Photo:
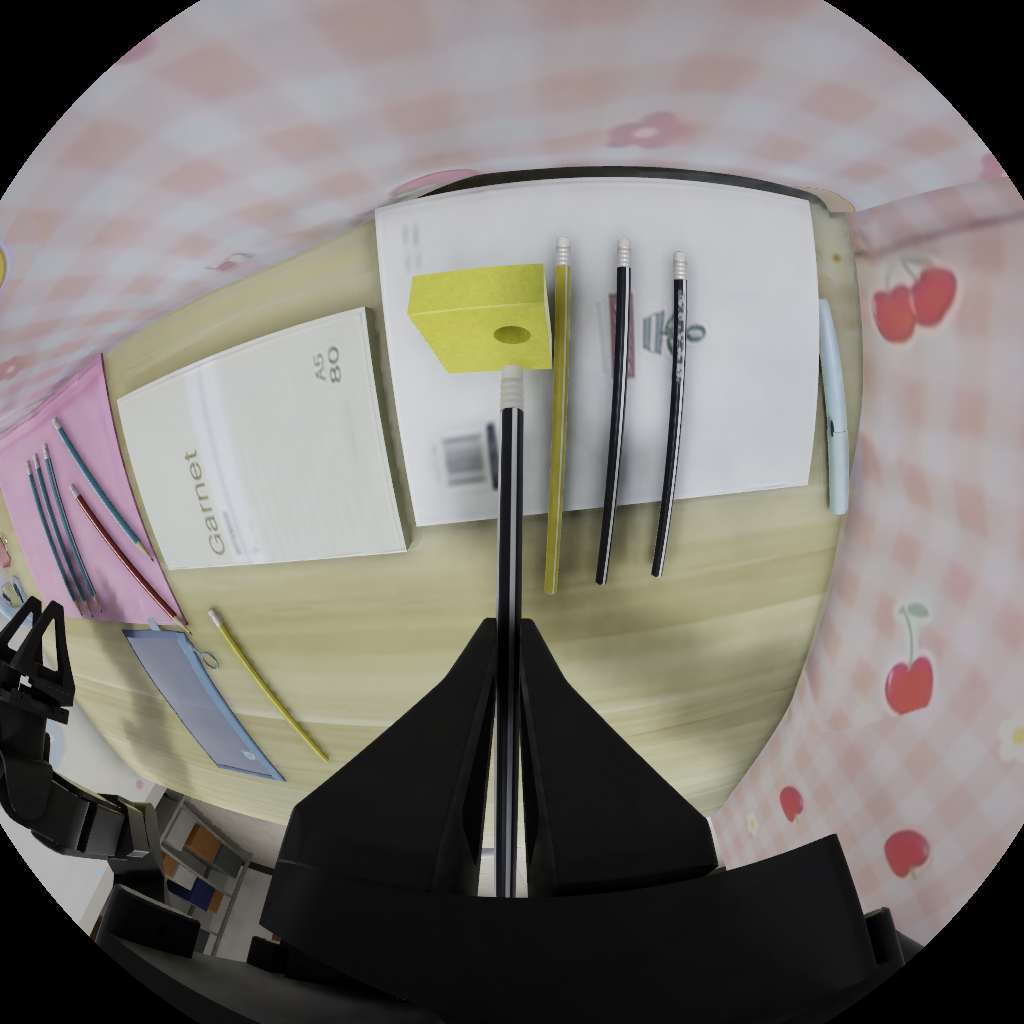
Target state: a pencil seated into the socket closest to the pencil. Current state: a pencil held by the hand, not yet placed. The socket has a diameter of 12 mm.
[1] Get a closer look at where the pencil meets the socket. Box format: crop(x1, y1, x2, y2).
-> crop(430, 290, 600, 460)
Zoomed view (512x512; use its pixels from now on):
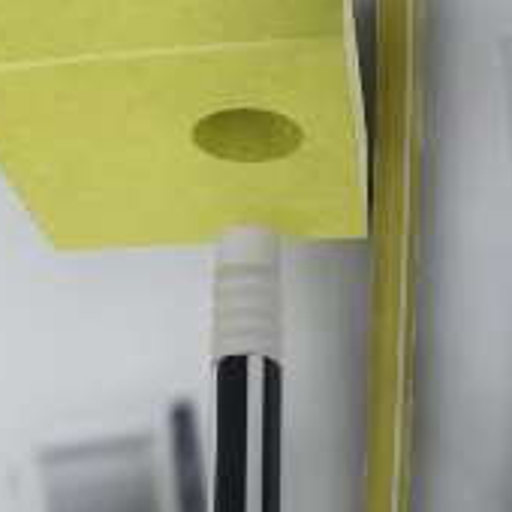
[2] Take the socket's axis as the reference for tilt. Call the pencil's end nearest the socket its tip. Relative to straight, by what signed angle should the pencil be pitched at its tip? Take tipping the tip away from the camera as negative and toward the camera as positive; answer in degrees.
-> +4°
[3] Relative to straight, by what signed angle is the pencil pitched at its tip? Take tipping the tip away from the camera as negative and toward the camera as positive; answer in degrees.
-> -4°
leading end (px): x=248, y=235
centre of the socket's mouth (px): x=247, y=136
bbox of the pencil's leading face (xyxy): [216, 220, 280, 251]
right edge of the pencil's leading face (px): x=280, y=236
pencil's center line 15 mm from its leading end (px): x=246, y=366
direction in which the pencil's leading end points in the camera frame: [0.01, -0.99, 0.17]
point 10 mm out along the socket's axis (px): x=245, y=218
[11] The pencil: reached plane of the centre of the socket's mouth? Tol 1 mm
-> no
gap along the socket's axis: 11.9 mm
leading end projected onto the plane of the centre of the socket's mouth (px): x=250, y=137
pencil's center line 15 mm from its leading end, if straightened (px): x=245, y=370
